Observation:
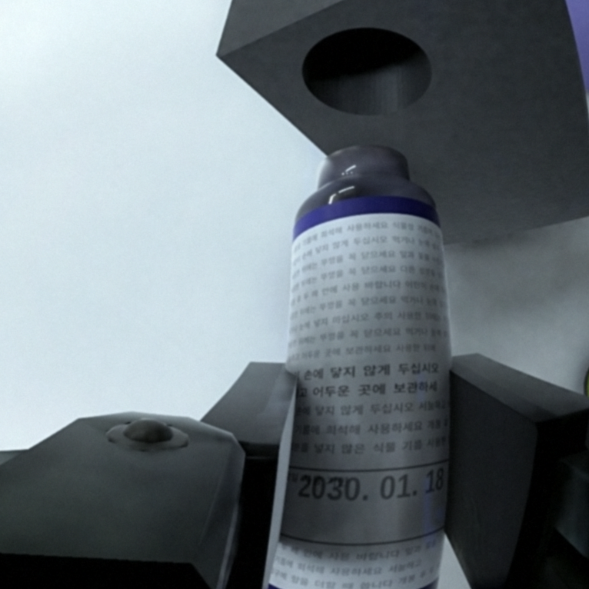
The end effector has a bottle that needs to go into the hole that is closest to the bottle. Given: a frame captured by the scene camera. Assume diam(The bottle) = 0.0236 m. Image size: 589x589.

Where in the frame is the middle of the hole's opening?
[367, 76]
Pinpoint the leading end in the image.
[362, 171]
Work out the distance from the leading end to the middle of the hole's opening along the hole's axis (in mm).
18 mm
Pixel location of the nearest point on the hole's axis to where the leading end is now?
[364, 160]
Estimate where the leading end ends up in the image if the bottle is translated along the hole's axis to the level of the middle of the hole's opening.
[365, 89]
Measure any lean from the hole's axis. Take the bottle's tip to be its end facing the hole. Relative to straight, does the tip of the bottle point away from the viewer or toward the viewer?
away
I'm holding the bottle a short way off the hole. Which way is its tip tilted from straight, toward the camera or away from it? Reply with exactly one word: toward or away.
away
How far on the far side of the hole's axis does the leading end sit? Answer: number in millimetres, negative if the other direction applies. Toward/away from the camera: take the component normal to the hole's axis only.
4
